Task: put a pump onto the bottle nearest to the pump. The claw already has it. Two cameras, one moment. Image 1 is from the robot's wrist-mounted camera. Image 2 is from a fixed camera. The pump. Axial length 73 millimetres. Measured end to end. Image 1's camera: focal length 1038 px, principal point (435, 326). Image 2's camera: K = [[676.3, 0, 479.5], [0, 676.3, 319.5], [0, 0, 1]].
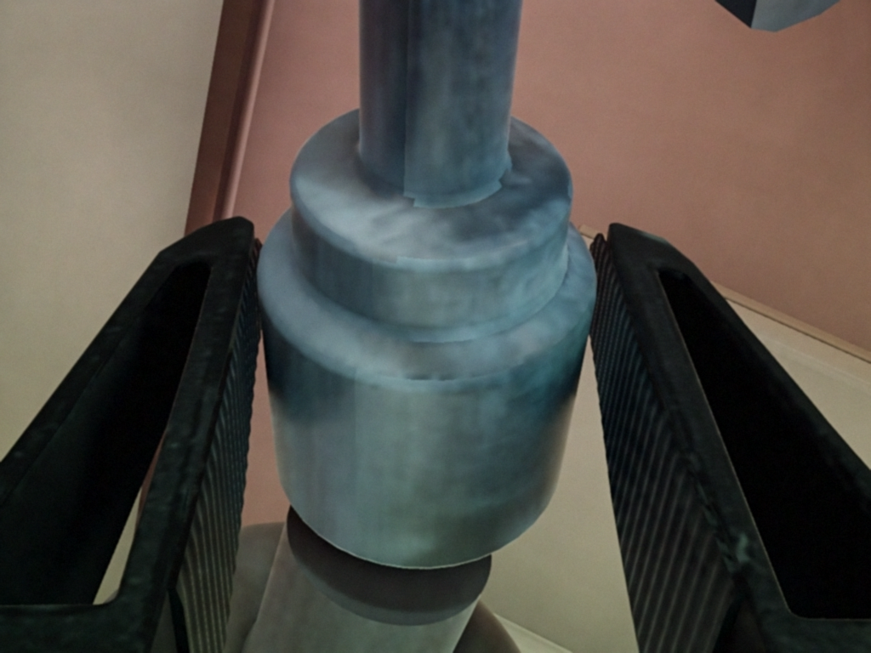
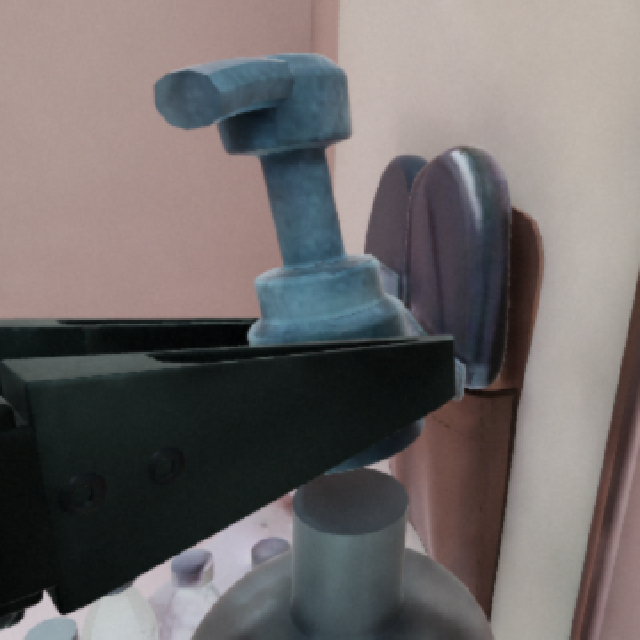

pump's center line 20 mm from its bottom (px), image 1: (425, 309)
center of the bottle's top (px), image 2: (351, 498)
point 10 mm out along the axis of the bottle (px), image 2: (353, 456)

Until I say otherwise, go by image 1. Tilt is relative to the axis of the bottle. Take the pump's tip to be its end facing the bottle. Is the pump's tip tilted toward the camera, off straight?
No.

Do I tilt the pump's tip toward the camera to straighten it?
Yes.

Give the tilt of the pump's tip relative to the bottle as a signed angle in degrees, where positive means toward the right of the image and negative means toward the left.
+11°

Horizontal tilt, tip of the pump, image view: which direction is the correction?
Left
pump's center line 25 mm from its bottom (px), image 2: (327, 320)
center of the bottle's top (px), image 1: (391, 535)
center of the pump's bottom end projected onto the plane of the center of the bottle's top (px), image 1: (386, 534)
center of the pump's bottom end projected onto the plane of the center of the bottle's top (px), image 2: (350, 497)
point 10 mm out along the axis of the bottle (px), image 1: (414, 475)
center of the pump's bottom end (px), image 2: (352, 439)
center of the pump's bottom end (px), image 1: (418, 449)
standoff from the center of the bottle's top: 13.7 mm
